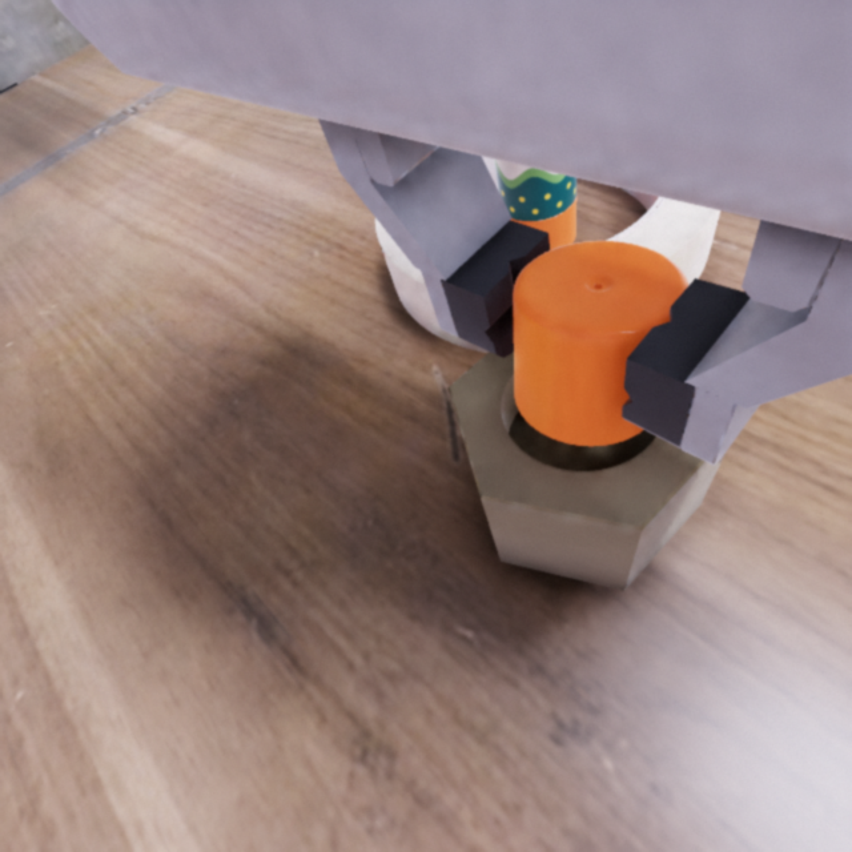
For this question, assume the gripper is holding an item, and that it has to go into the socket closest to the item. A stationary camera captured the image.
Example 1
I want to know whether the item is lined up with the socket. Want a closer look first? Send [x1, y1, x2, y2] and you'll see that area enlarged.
[390, 190, 810, 610]
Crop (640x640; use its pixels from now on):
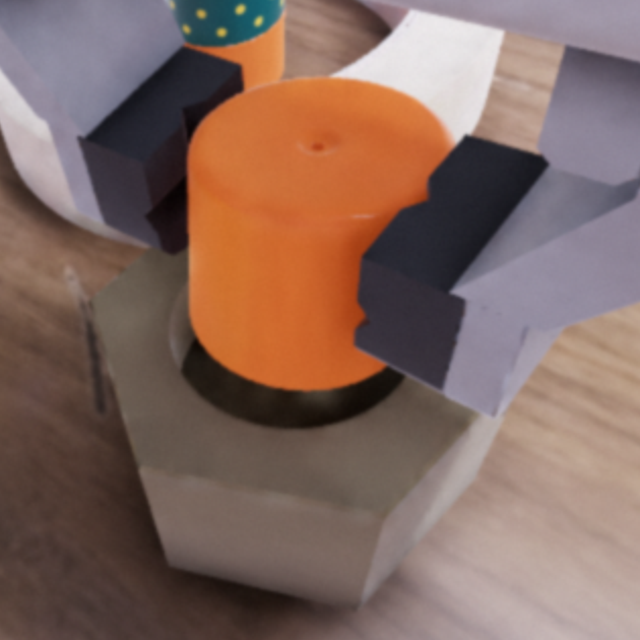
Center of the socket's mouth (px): (289, 323)
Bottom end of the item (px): (297, 308)
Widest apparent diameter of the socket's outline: 250 px
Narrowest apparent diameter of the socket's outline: 194 px
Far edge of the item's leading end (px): (298, 238)
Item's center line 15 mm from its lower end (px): (309, 212)
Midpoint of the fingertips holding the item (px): (296, 270)
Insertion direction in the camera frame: [0.22, 0.55, 0.80]

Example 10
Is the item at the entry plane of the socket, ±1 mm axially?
No
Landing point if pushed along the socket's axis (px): (296, 343)
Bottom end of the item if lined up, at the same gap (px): (290, 287)

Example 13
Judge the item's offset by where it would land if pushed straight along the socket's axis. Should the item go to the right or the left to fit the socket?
It should go to the left.

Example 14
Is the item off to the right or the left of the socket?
It's off to the right.

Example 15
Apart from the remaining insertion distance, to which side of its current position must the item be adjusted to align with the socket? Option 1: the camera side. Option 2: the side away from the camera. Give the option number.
2

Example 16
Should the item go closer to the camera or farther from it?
Farther

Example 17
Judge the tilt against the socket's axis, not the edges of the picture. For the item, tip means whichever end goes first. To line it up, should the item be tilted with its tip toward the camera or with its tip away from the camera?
Tilt it 8° with its tip away from the camera.

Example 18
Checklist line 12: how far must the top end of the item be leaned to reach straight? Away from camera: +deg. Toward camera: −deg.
-8°

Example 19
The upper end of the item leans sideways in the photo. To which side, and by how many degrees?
Right, 3°
